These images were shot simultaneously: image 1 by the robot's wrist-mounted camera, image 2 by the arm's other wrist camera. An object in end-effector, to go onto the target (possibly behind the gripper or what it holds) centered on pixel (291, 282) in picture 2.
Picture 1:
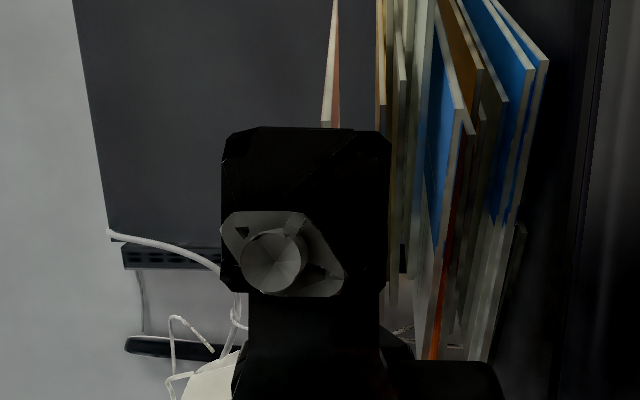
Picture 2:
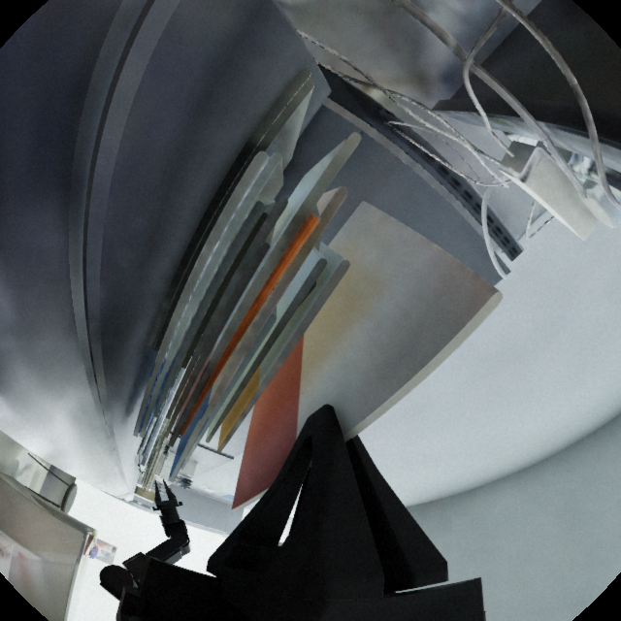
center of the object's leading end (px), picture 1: [338, 179]
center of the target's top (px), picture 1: [375, 158]
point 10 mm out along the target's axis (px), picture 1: [359, 158]
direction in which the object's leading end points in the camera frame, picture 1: [1.00, -0.01, -0.05]
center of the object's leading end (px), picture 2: [317, 310]
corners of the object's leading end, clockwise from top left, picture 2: [363, 200], [498, 289], [231, 510], [276, 314]
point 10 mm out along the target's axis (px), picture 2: [301, 288]
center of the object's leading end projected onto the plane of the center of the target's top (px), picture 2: [290, 295]
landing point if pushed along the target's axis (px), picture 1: [375, 178]
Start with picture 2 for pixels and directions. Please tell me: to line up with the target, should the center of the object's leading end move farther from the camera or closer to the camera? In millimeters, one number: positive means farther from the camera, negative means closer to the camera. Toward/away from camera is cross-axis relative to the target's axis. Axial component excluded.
24.2
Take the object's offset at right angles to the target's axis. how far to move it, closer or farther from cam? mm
farther, 24.2 mm
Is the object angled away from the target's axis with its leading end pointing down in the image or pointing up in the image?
up
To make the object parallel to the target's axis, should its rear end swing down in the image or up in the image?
up
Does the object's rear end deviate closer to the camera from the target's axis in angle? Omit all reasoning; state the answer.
yes
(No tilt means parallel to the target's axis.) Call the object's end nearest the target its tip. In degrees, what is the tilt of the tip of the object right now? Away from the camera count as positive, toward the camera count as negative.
+2°
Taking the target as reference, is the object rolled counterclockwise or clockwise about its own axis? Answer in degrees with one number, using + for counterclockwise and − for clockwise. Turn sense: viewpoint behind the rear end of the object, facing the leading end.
10
